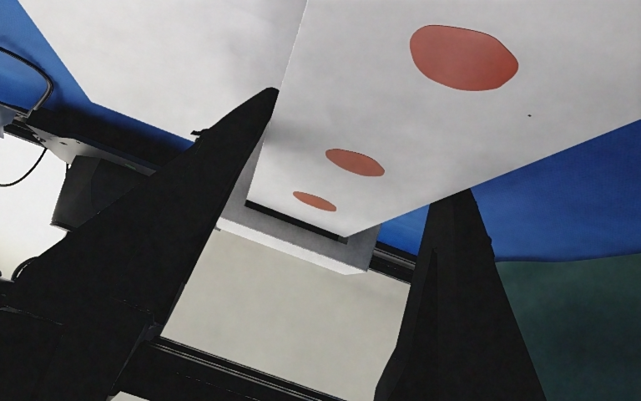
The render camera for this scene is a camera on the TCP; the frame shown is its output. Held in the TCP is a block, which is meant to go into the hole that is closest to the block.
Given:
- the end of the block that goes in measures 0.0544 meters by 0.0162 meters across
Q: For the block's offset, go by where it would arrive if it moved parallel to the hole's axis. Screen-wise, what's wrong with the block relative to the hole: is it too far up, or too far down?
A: It's too far up on the screen.

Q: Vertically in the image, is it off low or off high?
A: High

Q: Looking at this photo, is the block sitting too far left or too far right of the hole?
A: It's sitting too far left.
